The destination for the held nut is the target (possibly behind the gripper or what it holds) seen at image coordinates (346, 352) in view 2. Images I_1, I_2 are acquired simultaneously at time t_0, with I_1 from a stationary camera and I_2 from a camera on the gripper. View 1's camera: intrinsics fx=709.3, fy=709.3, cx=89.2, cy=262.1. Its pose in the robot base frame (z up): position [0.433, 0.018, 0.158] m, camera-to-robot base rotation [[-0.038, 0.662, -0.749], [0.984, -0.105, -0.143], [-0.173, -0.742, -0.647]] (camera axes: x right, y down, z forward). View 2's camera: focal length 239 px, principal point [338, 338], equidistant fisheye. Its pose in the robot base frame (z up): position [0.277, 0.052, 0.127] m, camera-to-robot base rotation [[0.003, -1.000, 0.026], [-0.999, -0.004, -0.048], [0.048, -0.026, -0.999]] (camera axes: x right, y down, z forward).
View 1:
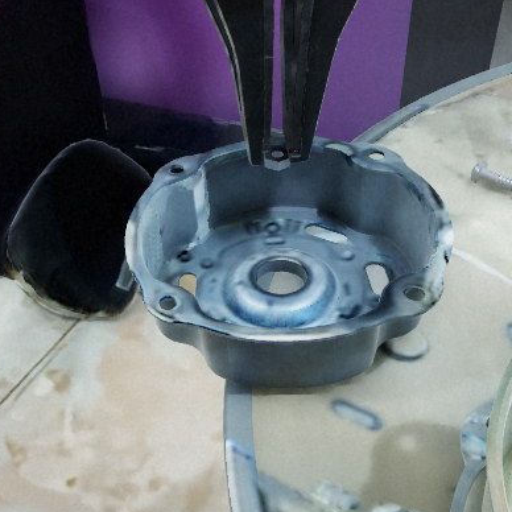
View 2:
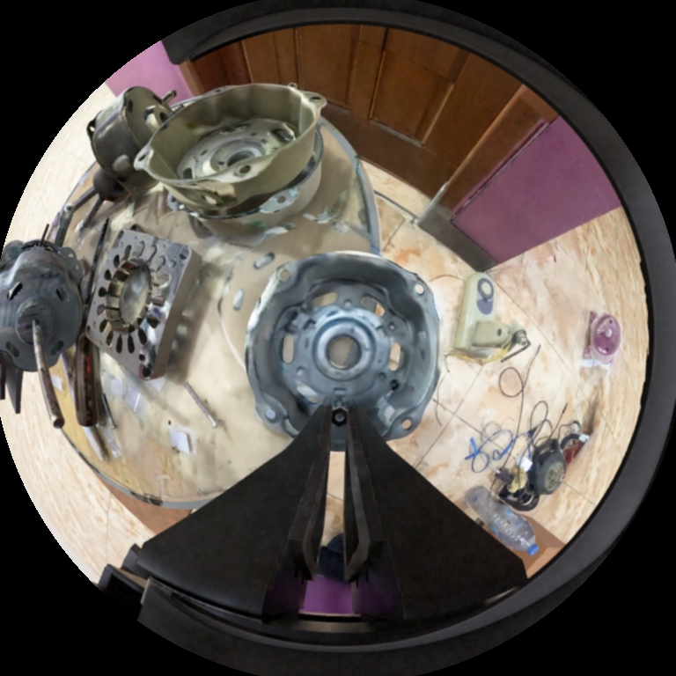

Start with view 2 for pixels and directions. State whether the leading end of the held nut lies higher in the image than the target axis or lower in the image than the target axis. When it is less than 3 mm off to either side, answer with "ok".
Lower

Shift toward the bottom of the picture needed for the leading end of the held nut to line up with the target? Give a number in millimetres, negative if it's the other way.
-26.4
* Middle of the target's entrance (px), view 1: [280, 223]
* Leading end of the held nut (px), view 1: [276, 163]
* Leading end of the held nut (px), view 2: [339, 415]
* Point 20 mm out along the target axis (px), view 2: [351, 354]
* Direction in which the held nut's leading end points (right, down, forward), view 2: [0.02, 0.03, 1.00]
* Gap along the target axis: 2.4 mm
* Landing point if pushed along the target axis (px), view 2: [339, 413]
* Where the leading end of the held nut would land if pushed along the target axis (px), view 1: [276, 169]

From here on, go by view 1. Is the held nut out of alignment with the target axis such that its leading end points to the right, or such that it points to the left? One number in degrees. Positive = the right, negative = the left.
-3.6

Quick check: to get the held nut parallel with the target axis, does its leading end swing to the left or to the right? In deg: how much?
3.6° right

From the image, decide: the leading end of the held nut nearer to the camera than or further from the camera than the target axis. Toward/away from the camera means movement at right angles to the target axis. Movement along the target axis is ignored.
Further
